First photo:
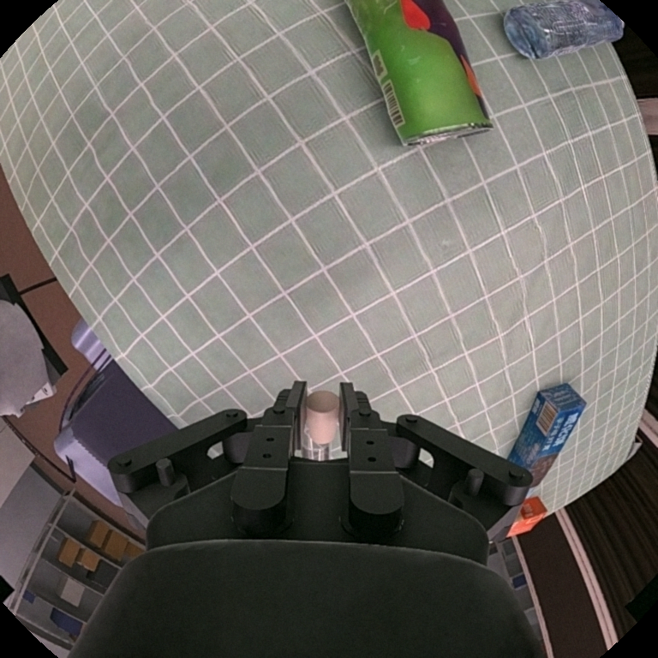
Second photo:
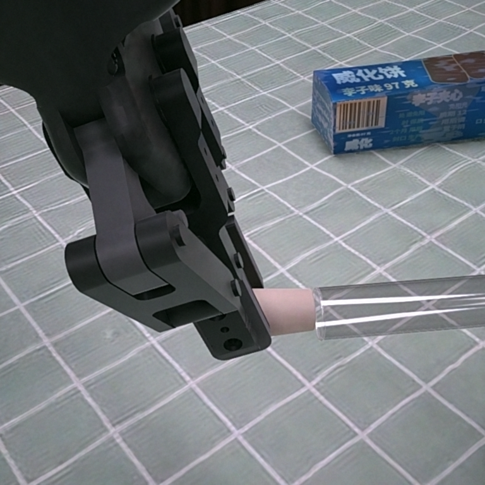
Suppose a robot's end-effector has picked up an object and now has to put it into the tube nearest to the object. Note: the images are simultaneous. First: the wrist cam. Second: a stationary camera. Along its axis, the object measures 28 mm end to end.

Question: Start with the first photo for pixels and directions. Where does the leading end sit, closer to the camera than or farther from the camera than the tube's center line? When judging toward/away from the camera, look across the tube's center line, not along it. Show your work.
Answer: The first photo: leading end at (322, 434), tube at (315, 437)
The second photo: leading end at (312, 309), tube at (316, 314)
Let g be the gap along the axis, d the offset away from the first photo's camera, and s the offset to the right in the first photo
s ≈ 4.2 mm
In the first photo it looks 1.6 mm out along the axis: 0.66 g + 0.75 d - 0.01 s = 1.6
In the second photo it looks 1.4 mm out along the axis: 0.99 g + 0.11 d + 0.11 s = 1.4
Solving: g = 0.8 mm, d = 1.5 mm
So: Farther

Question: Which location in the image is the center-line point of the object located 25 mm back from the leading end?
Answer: (322, 404)

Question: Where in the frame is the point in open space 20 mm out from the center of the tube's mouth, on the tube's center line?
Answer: (314, 414)

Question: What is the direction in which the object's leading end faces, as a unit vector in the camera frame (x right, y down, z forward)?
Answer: [-0.03, 0.88, 0.47]

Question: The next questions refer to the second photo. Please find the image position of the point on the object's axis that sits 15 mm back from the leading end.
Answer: (272, 312)

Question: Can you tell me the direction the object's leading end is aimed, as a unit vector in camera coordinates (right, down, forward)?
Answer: [1.00, -0.06, 0.05]

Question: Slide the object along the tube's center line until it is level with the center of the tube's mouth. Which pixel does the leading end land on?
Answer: (314, 309)

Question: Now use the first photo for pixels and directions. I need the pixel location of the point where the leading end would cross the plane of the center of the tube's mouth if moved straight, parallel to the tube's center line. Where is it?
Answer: (322, 435)
